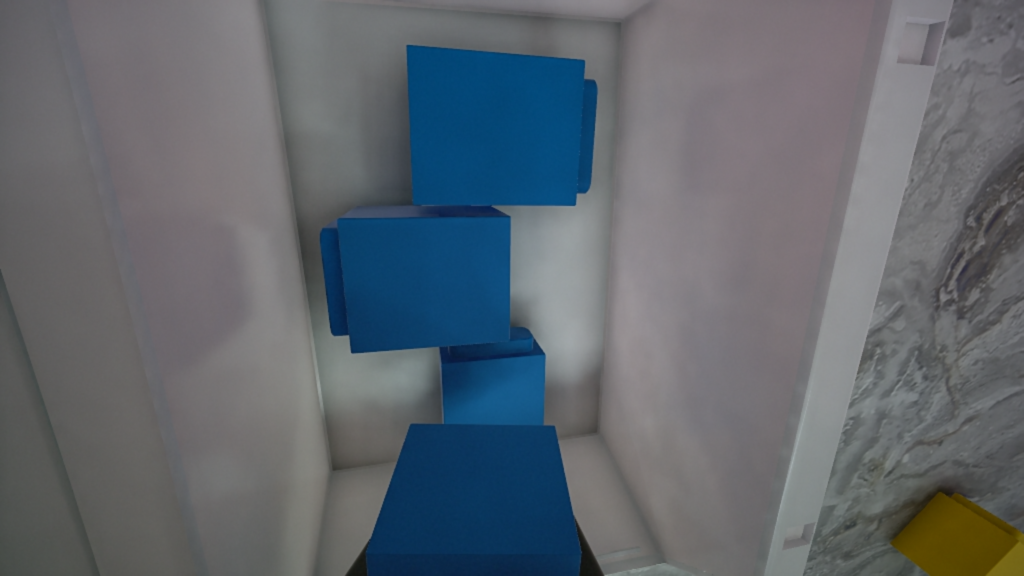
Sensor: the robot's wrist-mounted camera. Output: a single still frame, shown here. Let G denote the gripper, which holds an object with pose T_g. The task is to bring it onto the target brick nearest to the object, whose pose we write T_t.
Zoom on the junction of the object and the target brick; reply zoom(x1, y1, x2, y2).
zoom(370, 266, 680, 576)
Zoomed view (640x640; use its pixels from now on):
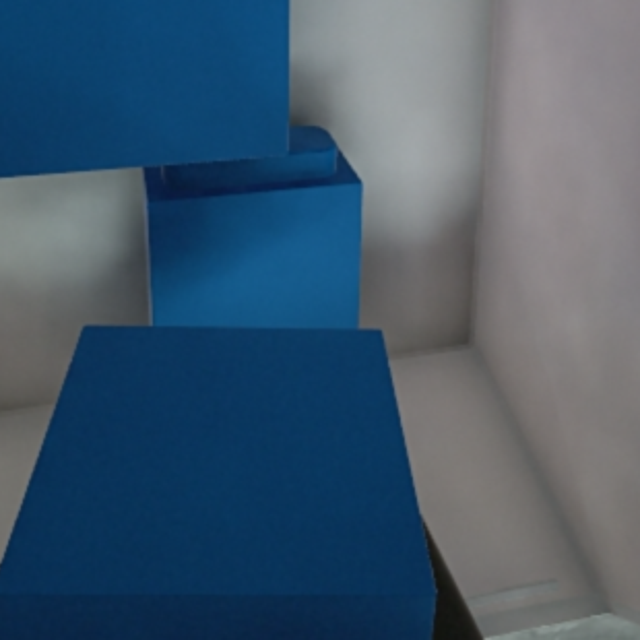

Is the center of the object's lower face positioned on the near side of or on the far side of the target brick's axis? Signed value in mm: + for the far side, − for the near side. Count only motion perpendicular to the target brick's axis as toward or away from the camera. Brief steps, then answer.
Leading end at (231, 473), target brick at (259, 308)
Gap along the axis ≈ 32.8 mm
Pushed straight on, it lands at (199, 310)
Its miss has a component of 14.6 px to the near side
Scale that way ≈ 5.73 px/mm
Offset = 14.6 / 5.73 = 2.5 mm
Answer: -2.5

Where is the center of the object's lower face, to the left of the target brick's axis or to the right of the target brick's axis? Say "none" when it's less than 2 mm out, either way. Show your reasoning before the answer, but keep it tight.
Leading end at (231, 473), target brick at (259, 308)
Gap along the axis ≈ 32.8 mm
Pushed straight on, it lands at (199, 310)
Its miss has a component of 58.5 px left
Scale that way ≈ 6.73 px/mm
Offset = 58.5 / 6.73 = 8.7 mm
Answer: left

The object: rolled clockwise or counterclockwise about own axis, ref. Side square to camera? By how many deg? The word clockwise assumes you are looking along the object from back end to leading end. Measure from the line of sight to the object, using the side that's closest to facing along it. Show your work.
Across its leading end, its midline runs from (88, 472) to (371, 474)
Square to the camera, that would run from (88, 468) to (371, 478)
So it's rolled about 2° counterclockwise
Answer: counterclockwise, 2°

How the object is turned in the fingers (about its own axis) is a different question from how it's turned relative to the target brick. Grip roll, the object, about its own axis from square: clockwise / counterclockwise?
clockwise

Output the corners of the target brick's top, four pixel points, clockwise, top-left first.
(145, 200), (365, 181), (358, 402), (156, 431)

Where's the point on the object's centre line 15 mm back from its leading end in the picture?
(224, 591)

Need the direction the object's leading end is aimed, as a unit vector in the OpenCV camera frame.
[-0.03, -0.29, 0.96]

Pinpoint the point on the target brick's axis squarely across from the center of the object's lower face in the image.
(308, 466)
